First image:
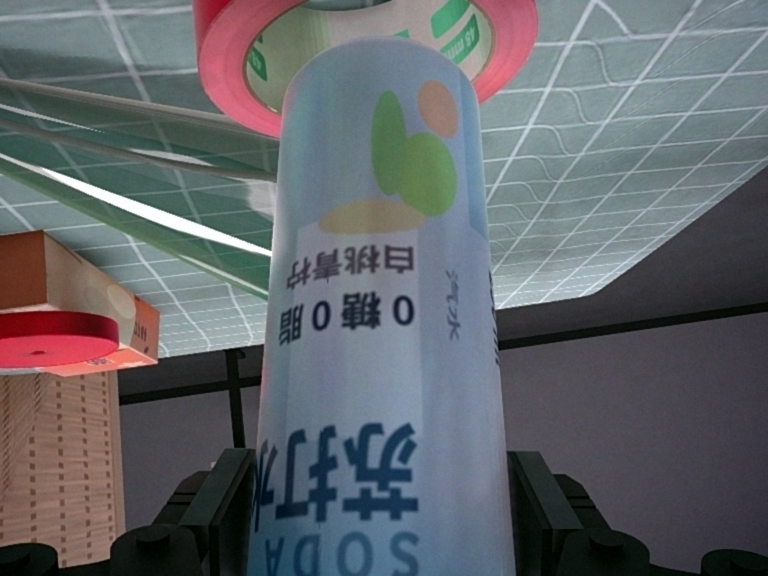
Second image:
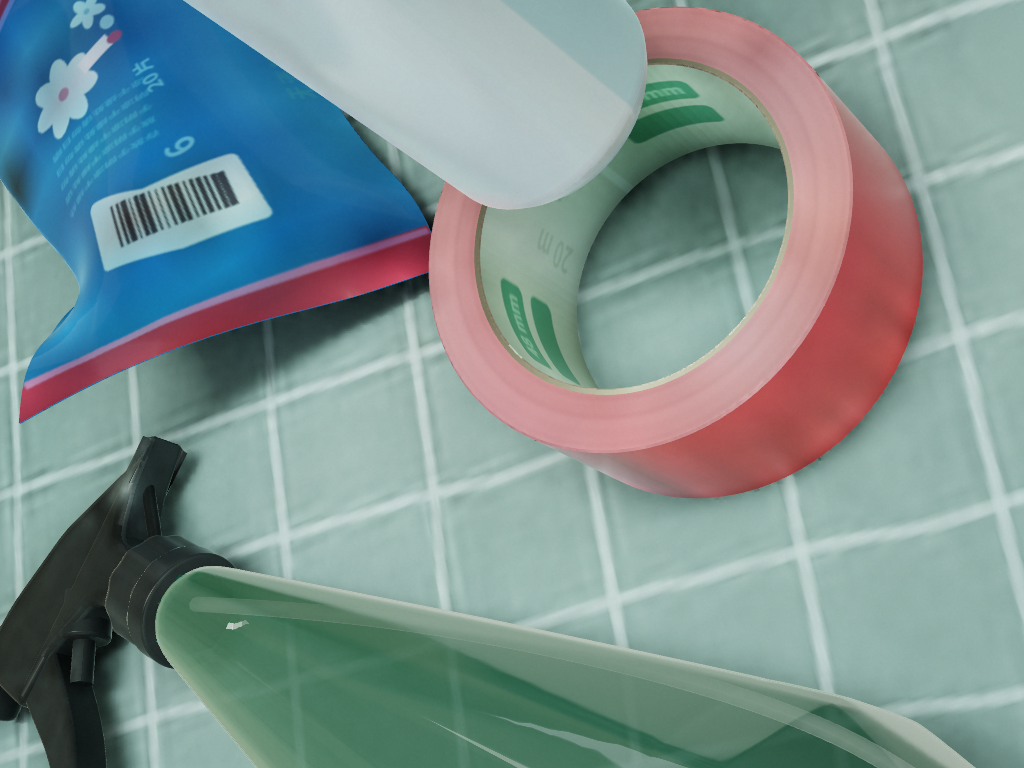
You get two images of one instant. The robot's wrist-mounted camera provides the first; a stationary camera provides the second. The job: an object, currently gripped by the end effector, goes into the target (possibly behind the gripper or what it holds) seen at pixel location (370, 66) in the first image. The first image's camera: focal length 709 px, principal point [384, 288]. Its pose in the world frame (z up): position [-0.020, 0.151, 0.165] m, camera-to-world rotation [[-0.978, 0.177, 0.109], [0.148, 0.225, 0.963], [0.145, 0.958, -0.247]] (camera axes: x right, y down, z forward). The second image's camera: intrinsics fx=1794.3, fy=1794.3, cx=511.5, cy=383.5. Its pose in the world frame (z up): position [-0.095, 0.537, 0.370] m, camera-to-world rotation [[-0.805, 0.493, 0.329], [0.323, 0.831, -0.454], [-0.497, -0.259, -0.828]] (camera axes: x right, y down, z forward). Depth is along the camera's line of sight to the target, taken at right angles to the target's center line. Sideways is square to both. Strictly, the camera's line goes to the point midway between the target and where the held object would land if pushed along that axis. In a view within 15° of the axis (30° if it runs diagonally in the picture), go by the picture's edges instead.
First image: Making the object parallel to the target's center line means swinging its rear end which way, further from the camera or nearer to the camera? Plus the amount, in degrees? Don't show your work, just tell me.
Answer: 12° further
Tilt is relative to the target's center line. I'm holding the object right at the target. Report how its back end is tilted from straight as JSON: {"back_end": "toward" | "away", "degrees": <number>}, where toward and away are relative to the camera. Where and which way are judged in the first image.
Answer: {"back_end": "toward", "degrees": 12}
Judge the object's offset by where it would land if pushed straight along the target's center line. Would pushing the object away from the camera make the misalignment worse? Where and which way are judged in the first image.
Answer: No
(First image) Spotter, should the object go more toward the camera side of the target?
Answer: No
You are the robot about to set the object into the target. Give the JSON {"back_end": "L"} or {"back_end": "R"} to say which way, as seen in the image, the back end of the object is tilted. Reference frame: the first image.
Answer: {"back_end": "L"}
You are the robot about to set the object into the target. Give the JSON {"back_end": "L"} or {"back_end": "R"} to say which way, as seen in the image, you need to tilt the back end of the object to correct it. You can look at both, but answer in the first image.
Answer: {"back_end": "R"}
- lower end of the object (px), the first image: [380, 93]
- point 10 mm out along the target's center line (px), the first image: [375, 96]
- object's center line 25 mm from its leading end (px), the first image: [380, 169]
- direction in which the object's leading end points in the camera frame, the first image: [0.00, -0.90, 0.44]
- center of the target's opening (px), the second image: [626, 223]
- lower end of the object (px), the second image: [566, 114]
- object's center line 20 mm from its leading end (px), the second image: [504, 67]
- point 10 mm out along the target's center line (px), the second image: [605, 207]
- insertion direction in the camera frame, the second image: [0.50, 0.26, 0.83]
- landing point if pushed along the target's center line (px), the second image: [608, 149]
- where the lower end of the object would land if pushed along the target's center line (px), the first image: [370, 29]
